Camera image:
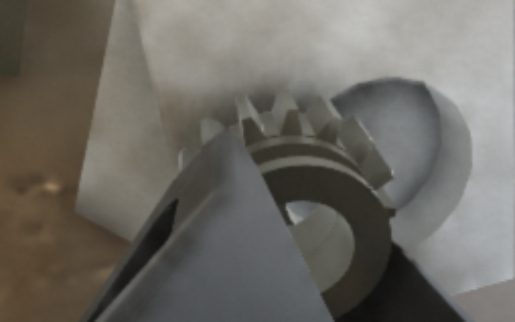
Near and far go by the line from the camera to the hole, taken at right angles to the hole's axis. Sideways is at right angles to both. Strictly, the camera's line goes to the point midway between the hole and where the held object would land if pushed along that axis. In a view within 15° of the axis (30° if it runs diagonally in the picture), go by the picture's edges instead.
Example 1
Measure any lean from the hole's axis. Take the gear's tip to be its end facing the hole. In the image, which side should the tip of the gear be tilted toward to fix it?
Left
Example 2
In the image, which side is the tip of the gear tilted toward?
Right
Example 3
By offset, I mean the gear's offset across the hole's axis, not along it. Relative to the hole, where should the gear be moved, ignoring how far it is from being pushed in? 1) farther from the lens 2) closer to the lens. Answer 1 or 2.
1
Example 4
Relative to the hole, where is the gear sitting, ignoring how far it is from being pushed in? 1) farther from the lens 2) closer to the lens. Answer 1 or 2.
2
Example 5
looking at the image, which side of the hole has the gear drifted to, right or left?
left
